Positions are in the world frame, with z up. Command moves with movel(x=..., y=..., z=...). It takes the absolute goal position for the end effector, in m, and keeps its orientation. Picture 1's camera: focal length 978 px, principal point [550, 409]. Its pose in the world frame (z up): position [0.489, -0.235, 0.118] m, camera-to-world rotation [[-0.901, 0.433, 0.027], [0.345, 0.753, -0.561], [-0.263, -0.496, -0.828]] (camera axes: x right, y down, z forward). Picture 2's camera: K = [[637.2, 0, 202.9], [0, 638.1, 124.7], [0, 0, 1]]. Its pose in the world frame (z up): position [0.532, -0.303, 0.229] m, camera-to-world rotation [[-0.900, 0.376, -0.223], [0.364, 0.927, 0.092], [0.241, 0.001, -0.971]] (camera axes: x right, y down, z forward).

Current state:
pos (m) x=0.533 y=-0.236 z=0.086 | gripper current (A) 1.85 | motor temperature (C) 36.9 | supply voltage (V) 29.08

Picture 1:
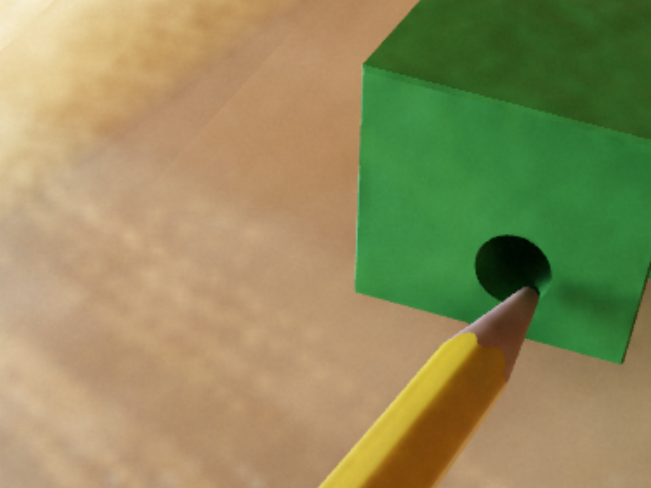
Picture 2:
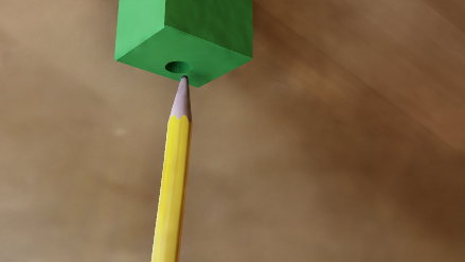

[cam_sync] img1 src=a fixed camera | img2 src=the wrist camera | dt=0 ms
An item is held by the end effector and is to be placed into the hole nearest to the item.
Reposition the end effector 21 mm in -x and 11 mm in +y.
movel(x=0.512, y=-0.225, z=0.086)

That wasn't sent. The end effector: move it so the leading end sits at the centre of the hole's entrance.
movel(x=0.534, y=-0.239, z=0.087)
